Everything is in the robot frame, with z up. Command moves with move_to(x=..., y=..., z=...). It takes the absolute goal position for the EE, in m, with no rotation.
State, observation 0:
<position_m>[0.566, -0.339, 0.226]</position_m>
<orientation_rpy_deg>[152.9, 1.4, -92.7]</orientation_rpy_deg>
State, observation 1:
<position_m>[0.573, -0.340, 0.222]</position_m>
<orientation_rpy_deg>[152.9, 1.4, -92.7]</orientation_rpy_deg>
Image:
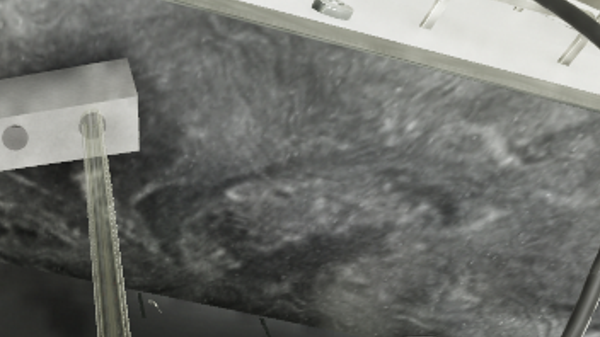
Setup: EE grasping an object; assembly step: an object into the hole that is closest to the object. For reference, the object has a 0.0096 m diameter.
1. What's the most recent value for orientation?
[152.9, 1.4, -92.7]
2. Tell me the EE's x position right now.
0.573 m
